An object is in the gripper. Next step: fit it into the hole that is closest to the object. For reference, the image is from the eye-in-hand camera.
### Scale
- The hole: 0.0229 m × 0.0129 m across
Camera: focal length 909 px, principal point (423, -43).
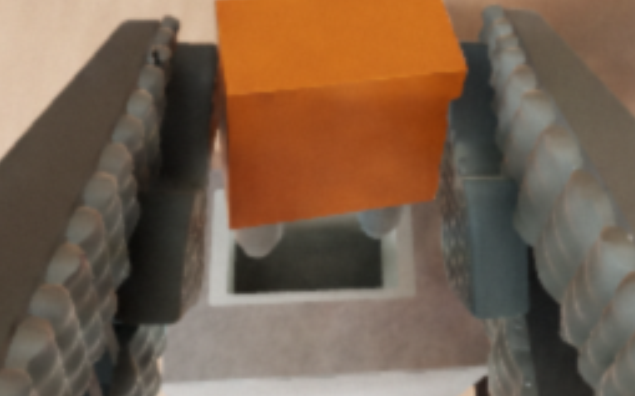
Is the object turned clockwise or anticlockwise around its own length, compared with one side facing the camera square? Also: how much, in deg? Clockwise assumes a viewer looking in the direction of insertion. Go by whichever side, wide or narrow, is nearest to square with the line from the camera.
Anticlockwise, 14.7 degrees
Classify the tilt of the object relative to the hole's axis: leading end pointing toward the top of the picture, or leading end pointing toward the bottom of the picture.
Down
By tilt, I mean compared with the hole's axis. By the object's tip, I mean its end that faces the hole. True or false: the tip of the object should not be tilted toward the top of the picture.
False
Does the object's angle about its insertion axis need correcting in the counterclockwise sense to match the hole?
No.
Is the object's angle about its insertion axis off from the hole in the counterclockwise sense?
Yes.
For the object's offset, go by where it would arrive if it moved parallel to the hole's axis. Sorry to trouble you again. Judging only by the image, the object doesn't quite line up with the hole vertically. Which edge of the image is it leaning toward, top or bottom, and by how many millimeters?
Bottom, 3.7 mm
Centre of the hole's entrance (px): (313, 242)
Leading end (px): (318, 235)
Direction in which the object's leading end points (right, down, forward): [-0.13, 0.73, 0.67]
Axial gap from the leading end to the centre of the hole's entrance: 0.0169 m
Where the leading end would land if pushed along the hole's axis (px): (313, 270)
